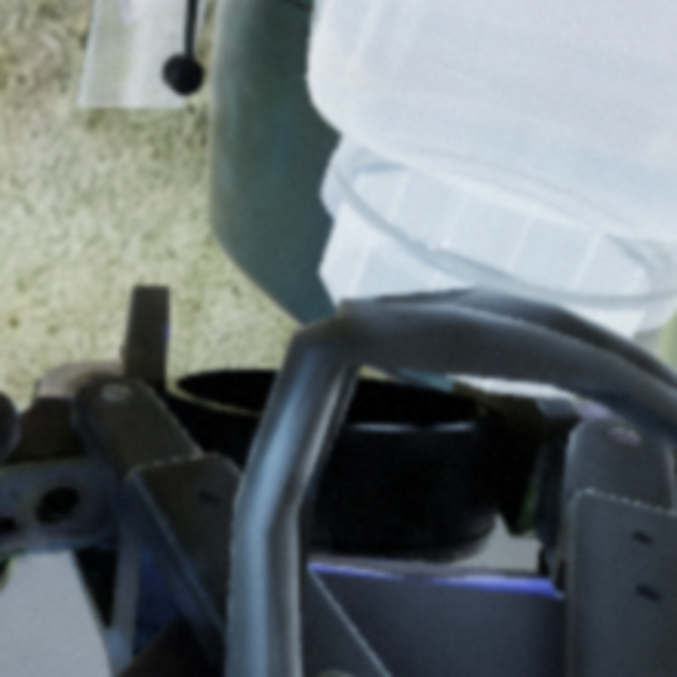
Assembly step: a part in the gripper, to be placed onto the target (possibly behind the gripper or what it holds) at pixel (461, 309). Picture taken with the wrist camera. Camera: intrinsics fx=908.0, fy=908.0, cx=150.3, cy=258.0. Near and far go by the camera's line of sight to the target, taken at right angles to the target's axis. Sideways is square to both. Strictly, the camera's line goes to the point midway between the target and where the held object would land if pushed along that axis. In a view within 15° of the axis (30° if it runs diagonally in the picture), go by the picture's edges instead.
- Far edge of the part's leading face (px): [358, 375]
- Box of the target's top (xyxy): [320, 239, 609, 398]
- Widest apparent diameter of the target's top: 307 px
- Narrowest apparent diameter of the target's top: 121 px
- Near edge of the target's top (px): [443, 377]
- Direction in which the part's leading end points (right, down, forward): [0.06, -1.00, -0.02]
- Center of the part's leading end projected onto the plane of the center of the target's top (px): [355, 313]
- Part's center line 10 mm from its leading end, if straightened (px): [310, 440]
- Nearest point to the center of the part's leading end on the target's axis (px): [429, 385]

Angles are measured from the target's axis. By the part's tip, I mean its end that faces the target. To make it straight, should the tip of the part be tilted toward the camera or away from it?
The tip should be tilted 22.2° toward the camera.

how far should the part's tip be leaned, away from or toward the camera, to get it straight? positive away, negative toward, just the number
-22.2°

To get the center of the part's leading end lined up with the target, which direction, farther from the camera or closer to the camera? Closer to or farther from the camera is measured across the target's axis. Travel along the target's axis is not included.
Farther

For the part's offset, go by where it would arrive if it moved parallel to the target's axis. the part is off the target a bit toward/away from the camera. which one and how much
toward, 15.7 mm

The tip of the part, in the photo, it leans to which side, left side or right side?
left

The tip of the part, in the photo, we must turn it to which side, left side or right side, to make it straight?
right
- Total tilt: 27.4°
